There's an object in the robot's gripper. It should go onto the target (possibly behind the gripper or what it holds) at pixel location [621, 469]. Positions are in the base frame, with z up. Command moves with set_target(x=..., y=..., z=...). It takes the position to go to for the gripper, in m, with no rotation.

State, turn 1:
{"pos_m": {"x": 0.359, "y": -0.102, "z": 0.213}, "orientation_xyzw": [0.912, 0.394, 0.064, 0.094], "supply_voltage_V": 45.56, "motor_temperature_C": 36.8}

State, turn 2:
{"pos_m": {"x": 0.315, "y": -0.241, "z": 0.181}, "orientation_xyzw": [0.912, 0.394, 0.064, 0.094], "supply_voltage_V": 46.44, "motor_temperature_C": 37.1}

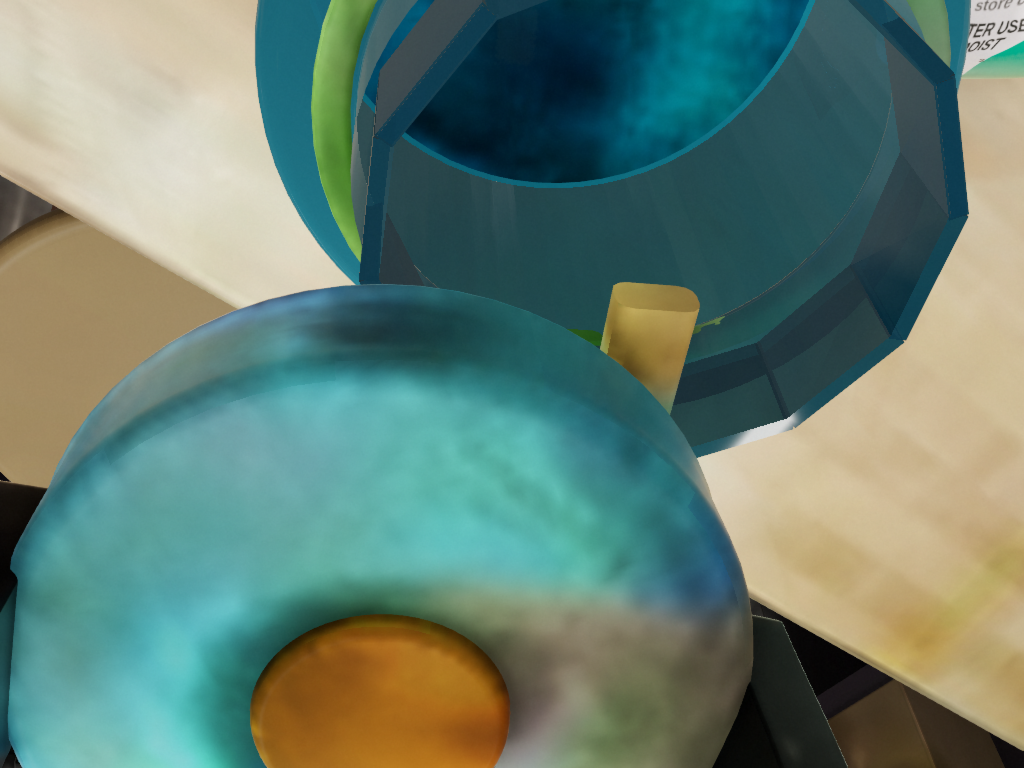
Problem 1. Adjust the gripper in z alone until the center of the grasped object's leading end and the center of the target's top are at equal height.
set_target(x=0.315, y=-0.241, z=0.167)
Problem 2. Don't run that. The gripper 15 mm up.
set_target(x=0.315, y=-0.241, z=0.196)
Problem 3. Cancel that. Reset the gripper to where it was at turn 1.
set_target(x=0.359, y=-0.102, z=0.213)
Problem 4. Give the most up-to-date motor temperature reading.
37.1 C
